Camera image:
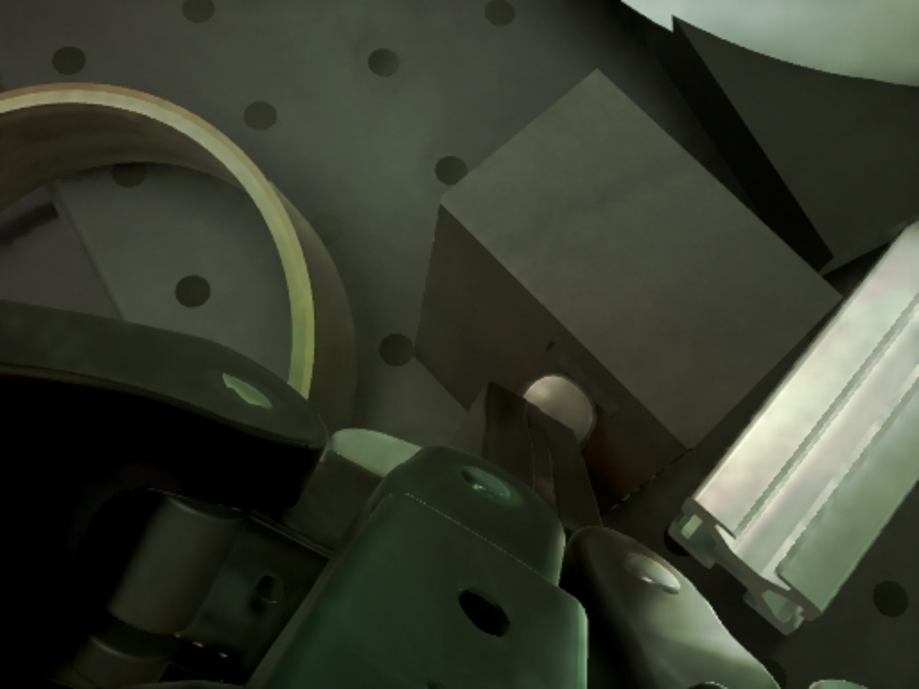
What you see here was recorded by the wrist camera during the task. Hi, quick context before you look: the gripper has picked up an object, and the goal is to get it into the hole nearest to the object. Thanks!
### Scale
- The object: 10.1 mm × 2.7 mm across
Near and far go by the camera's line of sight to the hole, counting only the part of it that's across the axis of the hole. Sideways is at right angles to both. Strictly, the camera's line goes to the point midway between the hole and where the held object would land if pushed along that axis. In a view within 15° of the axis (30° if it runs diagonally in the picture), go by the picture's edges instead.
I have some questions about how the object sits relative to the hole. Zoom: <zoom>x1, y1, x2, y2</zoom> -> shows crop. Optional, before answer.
<zoom>490, 290, 670, 470</zoom>
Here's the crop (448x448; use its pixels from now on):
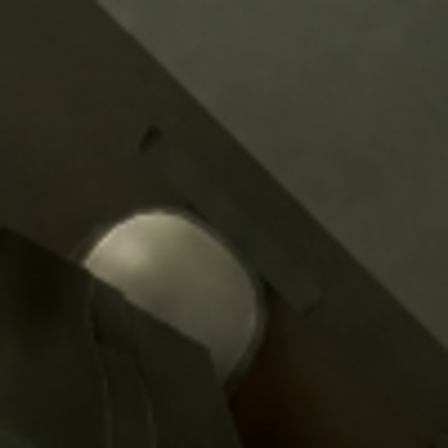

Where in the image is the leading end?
[215, 235]

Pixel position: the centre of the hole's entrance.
[229, 221]

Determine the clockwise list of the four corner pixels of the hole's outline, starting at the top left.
[152, 121], [326, 295], [305, 319], [137, 150]

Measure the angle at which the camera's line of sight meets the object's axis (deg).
70

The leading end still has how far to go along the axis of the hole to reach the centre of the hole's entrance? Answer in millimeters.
0 mm

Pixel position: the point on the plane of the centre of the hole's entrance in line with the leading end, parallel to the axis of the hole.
[221, 229]

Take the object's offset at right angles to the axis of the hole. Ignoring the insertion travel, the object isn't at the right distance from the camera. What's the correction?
Bring it closer to the camera.

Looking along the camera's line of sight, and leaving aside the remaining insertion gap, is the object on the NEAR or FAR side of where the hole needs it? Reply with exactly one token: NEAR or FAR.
FAR

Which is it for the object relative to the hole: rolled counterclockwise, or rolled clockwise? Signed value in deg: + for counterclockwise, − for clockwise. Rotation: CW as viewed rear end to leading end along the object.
-8

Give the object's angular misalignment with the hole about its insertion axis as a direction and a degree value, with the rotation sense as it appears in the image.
clockwise 8 deg

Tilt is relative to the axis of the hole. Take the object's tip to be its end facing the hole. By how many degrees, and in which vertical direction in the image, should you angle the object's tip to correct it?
10° down

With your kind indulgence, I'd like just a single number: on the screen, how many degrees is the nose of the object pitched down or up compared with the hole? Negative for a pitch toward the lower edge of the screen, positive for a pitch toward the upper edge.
+10°
